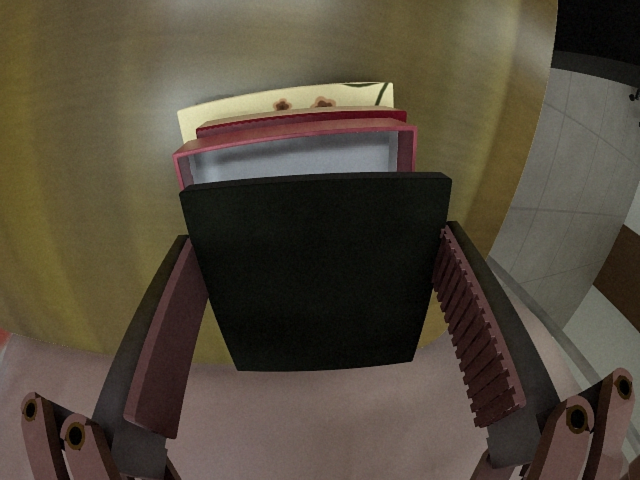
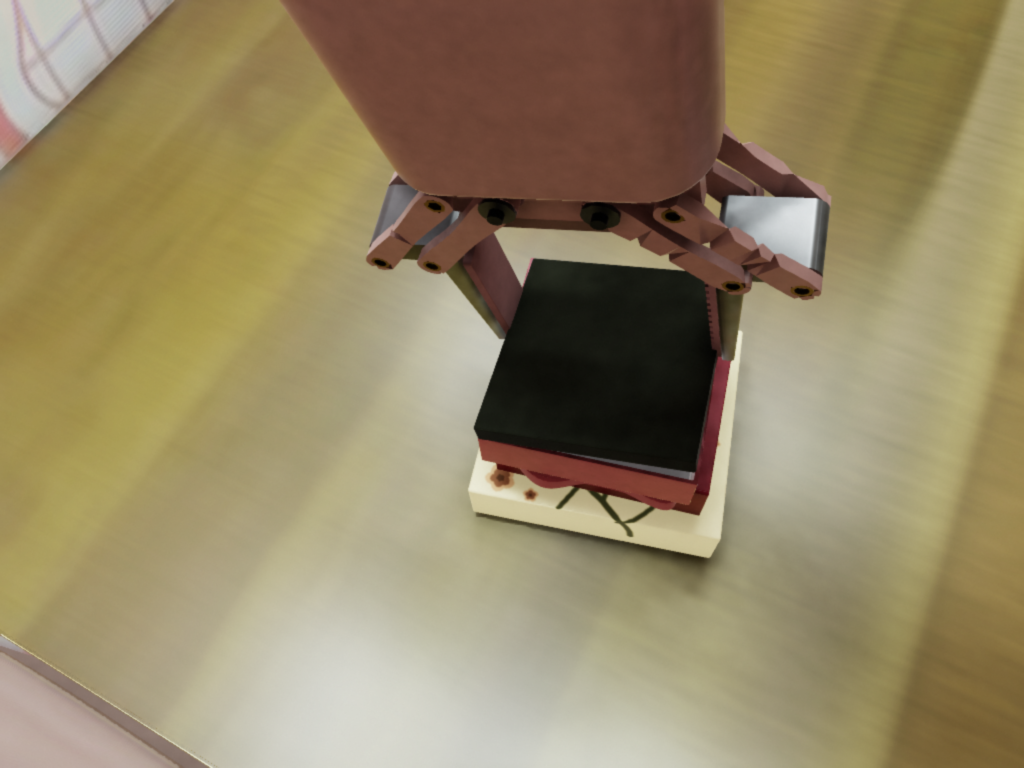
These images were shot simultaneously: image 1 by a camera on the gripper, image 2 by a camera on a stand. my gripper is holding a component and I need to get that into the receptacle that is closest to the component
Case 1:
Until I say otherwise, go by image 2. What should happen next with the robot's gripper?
Swing the component's rear end 9° right and 5° to the near side, pivoting on its leading end. Shift the component 8 mm to the far side. Then slide it straight in.
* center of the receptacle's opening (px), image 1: (310, 247)
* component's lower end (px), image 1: (320, 286)
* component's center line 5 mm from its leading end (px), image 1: (321, 296)
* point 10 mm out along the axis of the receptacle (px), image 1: (315, 263)
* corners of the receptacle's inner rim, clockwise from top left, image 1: (175, 157), (414, 129), (395, 303), (233, 333)
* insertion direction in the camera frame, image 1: [-0.20, -0.52, 0.83]
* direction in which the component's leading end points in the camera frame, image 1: [-0.03, -0.48, 0.88]
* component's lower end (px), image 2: (607, 361)
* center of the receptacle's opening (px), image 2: (607, 362)
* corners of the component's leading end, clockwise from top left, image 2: (536, 270), (730, 287), (696, 474), (477, 439)
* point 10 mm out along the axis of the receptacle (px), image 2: (609, 348)
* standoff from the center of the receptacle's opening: 14 mm
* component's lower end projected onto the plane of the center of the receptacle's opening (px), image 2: (605, 379)
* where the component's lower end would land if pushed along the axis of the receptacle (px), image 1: (313, 263)
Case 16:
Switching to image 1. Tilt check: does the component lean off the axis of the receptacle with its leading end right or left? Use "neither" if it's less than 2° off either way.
right
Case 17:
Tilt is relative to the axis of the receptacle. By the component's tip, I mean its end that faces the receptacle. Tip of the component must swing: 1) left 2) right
1
